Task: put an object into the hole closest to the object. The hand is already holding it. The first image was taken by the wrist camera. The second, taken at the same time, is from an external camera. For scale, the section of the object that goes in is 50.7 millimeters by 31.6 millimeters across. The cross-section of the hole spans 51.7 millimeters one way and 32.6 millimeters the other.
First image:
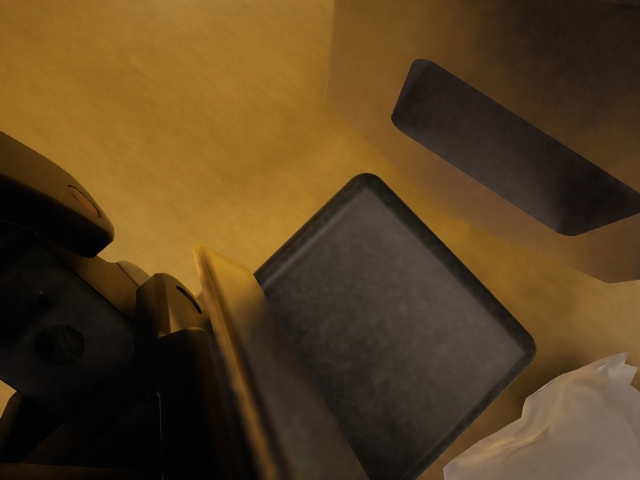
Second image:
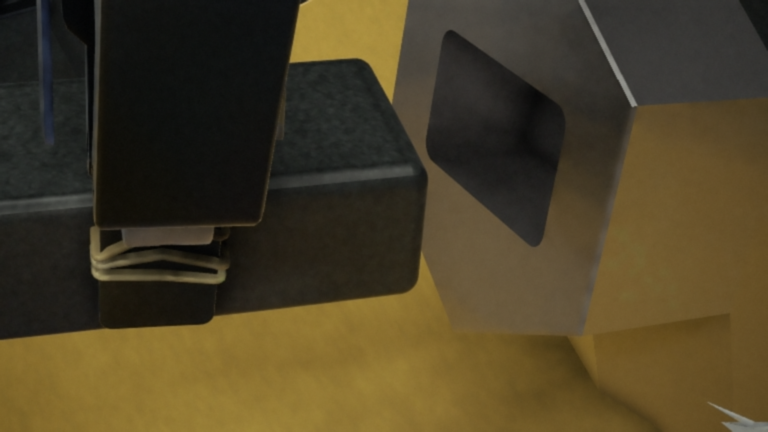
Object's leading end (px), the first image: (439,255)
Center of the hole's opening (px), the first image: (501,157)
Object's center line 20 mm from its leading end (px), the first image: (374,319)
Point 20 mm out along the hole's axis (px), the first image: (453,234)
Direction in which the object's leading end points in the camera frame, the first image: [0.72, -0.70, 0.03]
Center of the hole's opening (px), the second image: (490,134)
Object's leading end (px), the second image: (395,170)
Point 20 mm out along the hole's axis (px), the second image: (412,140)
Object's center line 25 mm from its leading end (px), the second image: (281,180)
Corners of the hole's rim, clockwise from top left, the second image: (445,24), (570,112), (539,253), (422,153)
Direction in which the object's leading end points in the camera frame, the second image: [0.96, -0.10, 0.26]
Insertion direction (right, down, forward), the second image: [0.88, -0.09, 0.47]
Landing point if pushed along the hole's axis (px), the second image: (487,162)
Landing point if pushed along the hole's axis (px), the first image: (494,169)
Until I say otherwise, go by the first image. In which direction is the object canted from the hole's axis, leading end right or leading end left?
Right
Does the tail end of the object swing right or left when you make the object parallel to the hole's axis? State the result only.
Right
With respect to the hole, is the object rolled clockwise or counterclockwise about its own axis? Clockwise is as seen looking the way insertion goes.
Clockwise
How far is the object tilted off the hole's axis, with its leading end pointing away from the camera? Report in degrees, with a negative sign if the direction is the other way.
-5
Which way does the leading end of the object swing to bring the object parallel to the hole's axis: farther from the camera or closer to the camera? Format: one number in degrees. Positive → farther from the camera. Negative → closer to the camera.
5
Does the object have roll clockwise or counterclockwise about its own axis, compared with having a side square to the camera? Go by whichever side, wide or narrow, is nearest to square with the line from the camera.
Clockwise
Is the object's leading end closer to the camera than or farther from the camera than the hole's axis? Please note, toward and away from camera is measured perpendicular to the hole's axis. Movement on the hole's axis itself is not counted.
Farther
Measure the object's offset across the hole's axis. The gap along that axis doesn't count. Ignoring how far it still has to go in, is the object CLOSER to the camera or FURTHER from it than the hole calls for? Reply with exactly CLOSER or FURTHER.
FURTHER
